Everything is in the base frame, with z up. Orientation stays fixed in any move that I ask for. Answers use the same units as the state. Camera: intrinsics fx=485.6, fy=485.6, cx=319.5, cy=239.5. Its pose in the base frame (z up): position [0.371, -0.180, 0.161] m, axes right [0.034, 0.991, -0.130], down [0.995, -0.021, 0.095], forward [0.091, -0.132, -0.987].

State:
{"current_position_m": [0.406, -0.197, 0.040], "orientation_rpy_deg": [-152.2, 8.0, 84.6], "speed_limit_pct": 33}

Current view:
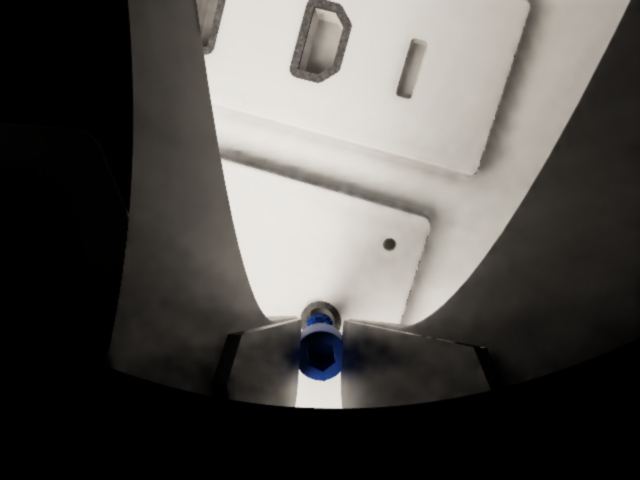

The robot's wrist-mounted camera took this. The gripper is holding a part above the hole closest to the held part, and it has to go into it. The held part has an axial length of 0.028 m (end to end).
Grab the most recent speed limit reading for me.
33%
